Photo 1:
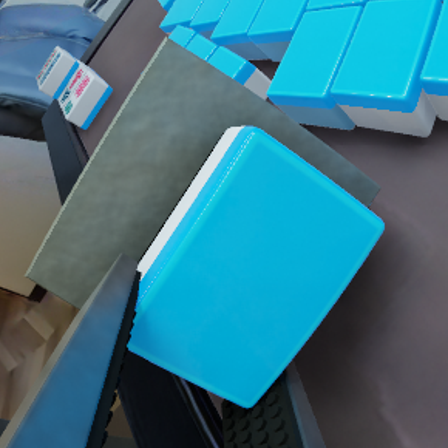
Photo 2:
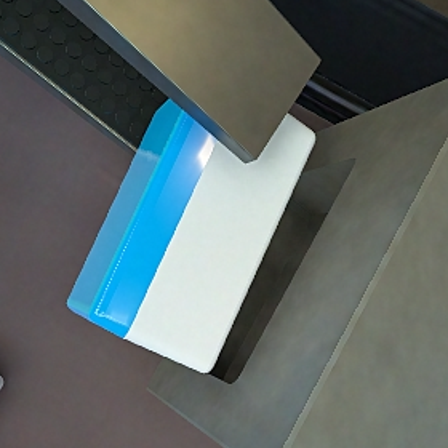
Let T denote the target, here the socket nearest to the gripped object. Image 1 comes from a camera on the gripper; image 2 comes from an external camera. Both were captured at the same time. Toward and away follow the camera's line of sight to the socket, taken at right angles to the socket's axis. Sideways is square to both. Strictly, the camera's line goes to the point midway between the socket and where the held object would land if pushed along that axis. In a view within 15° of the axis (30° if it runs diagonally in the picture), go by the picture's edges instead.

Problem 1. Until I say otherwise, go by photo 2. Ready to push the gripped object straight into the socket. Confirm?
Not yet. Swing the gripped object's rear end 5 degrees toward the top of the picture, pivoting on its leading end. Move the gripped object 0.9 mm toward the top of the picture and 1.5 mm away from the viewer. Then push it straight in.

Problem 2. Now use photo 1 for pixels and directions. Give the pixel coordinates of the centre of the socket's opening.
(231,248)

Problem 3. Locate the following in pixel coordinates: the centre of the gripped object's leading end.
(233,251)

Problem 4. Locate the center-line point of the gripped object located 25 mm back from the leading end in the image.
(255,286)

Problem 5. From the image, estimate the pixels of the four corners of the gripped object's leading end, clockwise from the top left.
(230,123), (343,204), (232,360), (116,296)

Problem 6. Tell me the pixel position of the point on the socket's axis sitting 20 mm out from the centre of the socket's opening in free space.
(240,277)

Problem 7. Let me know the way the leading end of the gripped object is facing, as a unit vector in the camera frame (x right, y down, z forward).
[-0.03, -0.16, 0.99]

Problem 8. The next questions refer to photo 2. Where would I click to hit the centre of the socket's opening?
(255,268)

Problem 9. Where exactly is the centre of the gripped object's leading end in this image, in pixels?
(229,255)

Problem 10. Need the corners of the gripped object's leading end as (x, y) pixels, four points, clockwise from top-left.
(243,164), (321,132), (211,377), (158,350)

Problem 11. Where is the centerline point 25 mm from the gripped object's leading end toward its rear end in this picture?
(126,197)

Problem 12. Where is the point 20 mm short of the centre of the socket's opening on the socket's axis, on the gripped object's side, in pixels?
(183,218)

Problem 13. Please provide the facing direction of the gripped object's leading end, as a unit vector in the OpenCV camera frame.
[0.82, 0.39, 0.42]

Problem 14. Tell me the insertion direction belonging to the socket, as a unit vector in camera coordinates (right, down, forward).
[0.77, 0.47, 0.43]

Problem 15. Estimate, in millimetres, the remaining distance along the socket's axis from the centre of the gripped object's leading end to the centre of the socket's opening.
7.4 mm

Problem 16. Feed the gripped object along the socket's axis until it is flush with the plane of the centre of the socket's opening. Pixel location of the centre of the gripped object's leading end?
(255,273)

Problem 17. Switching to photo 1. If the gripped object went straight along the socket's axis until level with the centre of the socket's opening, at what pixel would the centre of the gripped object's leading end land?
(230,242)
